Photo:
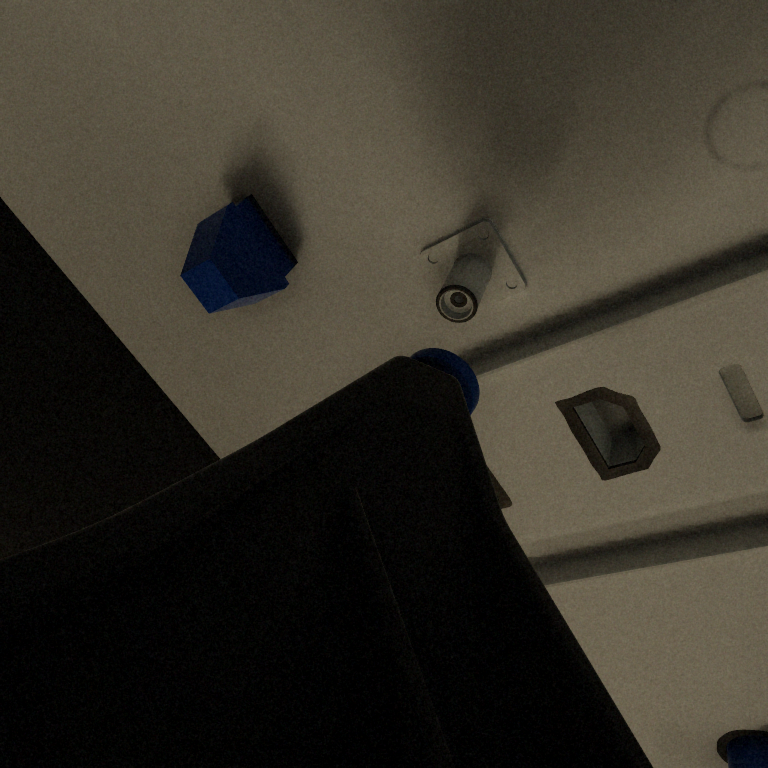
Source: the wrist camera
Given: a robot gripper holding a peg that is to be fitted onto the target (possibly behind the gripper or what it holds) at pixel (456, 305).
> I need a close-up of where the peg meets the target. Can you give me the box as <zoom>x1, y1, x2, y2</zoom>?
<zoom>330, 230, 520, 420</zoom>
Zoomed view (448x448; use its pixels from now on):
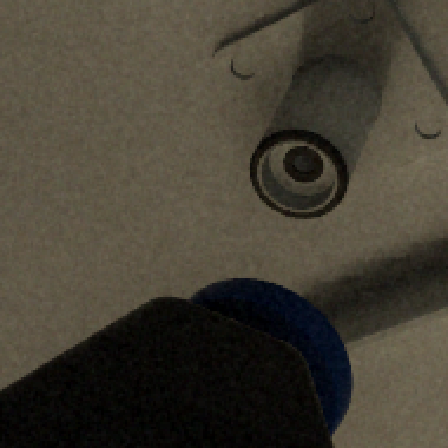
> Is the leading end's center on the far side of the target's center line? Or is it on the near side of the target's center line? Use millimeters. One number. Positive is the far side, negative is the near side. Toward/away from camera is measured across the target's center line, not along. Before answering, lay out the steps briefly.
Leading end at [261, 365], target at [297, 177]
Gap along the axis ≈ 21.9 mm
Pushed straight on, it lands at [324, 218]
Its miss has a component of 27.3 px to the far side
Scale that way ≈ 10.19 px/mm
Offset = 27.3 / 10.19 = 2.7 mm
So: 2.7
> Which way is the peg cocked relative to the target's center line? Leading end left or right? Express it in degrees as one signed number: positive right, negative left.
10
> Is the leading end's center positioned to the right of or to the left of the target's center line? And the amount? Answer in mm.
3.5 mm right
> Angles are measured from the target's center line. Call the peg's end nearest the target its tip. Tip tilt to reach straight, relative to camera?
3° toward the camera.
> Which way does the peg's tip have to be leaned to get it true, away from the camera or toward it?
Toward
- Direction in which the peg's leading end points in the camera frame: [0.43, -0.45, 0.78]
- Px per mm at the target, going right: 12.0
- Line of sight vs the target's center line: 32°
